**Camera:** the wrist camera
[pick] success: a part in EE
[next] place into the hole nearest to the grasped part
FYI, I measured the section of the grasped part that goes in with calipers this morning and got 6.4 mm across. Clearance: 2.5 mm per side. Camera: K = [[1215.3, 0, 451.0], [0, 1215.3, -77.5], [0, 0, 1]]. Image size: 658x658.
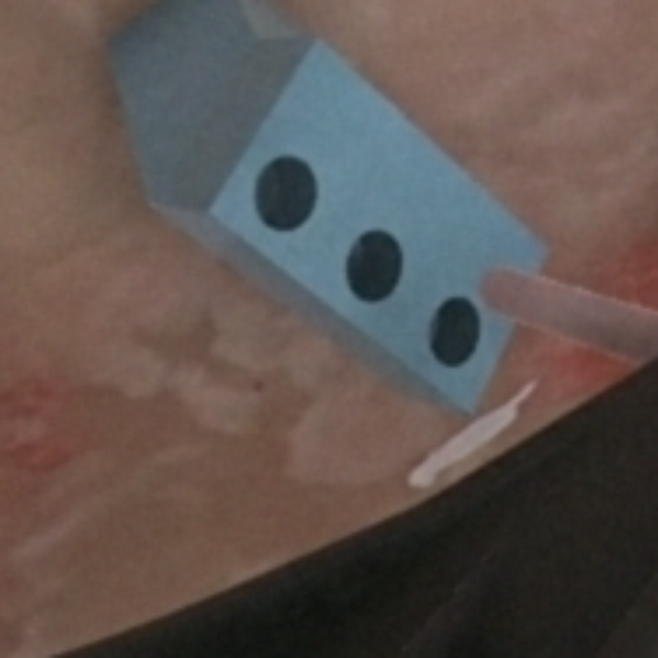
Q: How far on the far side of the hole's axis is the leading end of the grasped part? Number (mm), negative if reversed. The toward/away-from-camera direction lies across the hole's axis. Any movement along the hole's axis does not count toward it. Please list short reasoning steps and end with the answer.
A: Leading end at [488, 286], hole at [374, 265]
Gap along the axis ≈ 31.7 mm
Pushed straight in, it lands at [353, 262]
Its miss has a component of 21.7 px toward the camera
Scale that way ≈ 4.98 px/mm
Offset = 21.7 / 4.98 = 4.4 mm
Answer: -4.4

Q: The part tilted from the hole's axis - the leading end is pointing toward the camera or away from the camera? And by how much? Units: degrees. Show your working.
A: If it were straight, the part would be seen about 43° from end-on
It's seen about 39° from end-on
Its tail end leans 43 - 39 = 4° toward the camera, so its leading end points away from the camera
Answer: 4° away

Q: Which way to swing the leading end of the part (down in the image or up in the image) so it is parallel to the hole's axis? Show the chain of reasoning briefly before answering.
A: Leading end at [488, 286]
30 mm back along its center line: [640, 335]
If it were straight, that would be at [656, 316]
The difference has a component of 21.8 px down in the image
At about 8.74 px/mm, that's 21.8 / 8.74 = 2.5 mm
Its tail end leans asin(2.5 / 30) = 5° that way, so its leading end points up in the image
Answer: Down
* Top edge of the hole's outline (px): [381, 229]
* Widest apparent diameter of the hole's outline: 74 px
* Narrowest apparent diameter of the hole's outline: 56 px
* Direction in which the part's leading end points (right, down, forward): [-0.58, 0.05, 0.82]
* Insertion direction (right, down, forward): [-0.65, 0.10, 0.75]
